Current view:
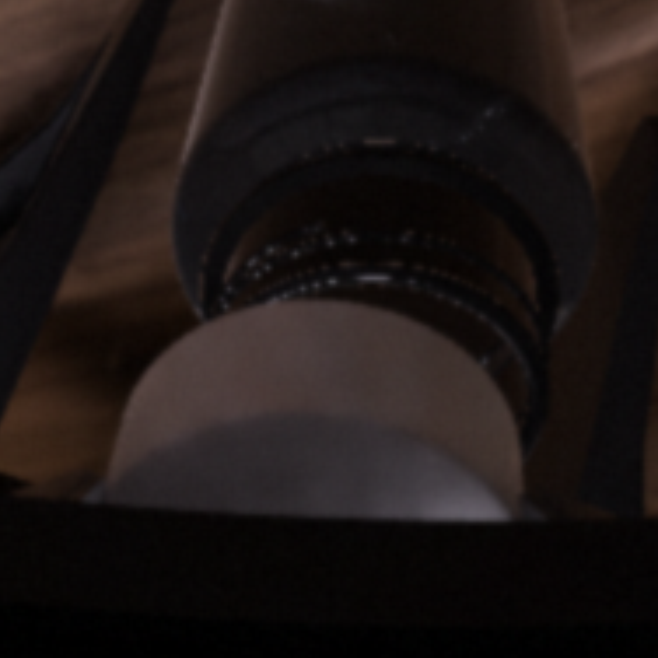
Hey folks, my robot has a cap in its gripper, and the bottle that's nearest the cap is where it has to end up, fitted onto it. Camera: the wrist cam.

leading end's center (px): [318, 461]
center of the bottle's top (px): [373, 408]
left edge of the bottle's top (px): [196, 394]
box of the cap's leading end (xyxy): [121, 298, 519, 605]
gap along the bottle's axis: 4.0 mm
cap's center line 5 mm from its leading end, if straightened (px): [315, 496]
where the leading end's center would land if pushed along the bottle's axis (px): [321, 435]
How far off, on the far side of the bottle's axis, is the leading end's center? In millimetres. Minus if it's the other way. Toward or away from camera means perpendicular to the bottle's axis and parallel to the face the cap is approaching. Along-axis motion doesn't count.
3.9
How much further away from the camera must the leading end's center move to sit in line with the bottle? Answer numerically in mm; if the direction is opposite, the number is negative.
-3.9
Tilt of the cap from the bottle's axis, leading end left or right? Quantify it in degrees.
0°
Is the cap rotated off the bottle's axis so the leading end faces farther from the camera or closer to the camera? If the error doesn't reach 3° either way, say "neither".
farther
